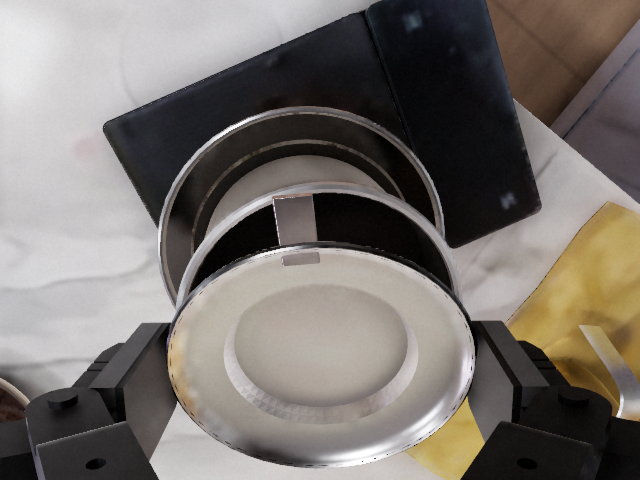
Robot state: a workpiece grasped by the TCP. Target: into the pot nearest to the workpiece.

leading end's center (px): [320, 343]
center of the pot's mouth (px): [323, 323]
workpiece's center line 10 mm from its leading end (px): [320, 373]
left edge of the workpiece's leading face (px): [233, 354]
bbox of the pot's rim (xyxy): [186, 193, 454, 433]
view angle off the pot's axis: 30.2°
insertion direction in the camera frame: [-0.12, -0.37, 0.92]
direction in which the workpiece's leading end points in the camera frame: [0.01, -0.56, 0.83]
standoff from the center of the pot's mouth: 8.4 mm
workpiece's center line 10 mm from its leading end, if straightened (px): [326, 366]
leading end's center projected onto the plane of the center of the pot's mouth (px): [316, 326]
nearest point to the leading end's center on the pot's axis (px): [327, 340]
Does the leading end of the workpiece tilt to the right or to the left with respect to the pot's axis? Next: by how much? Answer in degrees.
9.8° right
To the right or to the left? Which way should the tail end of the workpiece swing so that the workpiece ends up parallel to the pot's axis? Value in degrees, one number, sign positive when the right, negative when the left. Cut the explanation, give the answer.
9.8
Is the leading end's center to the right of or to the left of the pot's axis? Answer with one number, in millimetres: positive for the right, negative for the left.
-1.9
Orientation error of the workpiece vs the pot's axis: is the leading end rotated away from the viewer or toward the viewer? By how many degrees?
10.7° toward
